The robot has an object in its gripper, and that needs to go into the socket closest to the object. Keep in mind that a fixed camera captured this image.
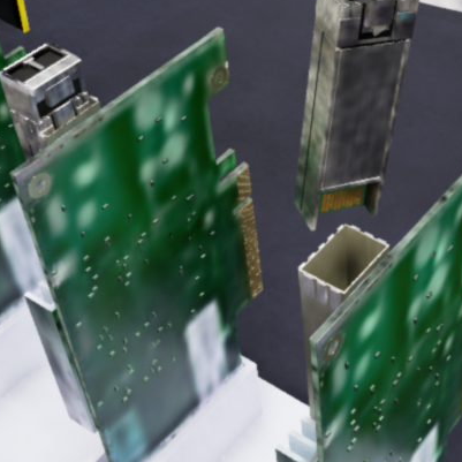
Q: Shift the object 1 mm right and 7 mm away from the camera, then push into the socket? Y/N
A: No. That move goes the wrong way. Tilt the object's back end 8 deg left and 2 deg toward the camera, pivoting on its bottom. Turn it 30 deg counterclockwise, as seen from its back end. Shift the object 1 mm right and 7 mm toward the camera. Then slide it straight in.
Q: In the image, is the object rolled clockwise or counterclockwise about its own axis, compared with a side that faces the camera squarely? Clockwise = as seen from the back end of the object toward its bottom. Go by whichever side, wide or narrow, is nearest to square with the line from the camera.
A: counterclockwise
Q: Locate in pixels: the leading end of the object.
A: (335,212)
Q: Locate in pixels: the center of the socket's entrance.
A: (344,257)
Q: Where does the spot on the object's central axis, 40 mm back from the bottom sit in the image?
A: (363,28)
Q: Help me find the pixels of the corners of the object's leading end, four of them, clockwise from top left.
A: (292,205), (358,191), (377,220), (310,234)
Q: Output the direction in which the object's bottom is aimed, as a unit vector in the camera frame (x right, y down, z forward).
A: [-0.18, 0.73, 0.66]
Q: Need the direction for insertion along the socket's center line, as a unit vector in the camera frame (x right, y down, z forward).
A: [-0.04, 0.70, 0.71]
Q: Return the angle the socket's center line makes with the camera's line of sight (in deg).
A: 43 deg
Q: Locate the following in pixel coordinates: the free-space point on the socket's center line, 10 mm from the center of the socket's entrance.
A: (343,219)
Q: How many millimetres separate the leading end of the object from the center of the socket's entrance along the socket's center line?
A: 5 mm
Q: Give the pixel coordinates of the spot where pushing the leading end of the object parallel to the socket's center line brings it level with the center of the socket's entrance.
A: (335,230)
